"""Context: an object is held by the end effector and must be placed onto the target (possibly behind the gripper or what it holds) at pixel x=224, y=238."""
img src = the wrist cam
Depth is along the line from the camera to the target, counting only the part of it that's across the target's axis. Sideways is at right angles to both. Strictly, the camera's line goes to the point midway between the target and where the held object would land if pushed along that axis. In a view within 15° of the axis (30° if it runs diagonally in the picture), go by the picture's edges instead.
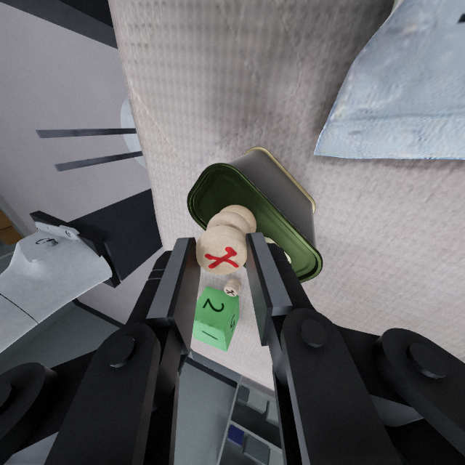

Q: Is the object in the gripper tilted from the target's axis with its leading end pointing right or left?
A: Left

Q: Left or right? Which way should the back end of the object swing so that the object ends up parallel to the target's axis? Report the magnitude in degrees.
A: Left, 21°

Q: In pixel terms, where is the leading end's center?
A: x=221, y=244

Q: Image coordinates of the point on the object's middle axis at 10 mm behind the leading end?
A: x=222, y=258

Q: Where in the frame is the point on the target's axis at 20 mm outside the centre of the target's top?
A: x=207, y=263

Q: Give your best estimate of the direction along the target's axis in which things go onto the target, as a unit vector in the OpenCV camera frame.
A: [0.35, -0.52, 0.78]

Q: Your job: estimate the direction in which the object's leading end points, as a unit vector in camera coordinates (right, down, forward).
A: [-0.07, -0.56, 0.83]

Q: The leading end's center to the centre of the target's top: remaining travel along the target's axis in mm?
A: 5.6 mm

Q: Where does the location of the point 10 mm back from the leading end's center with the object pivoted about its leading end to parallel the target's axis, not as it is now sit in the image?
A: x=212, y=257

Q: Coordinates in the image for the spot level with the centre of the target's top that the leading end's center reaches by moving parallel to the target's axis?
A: x=226, y=238

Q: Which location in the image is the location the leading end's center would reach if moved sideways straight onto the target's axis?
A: x=220, y=244
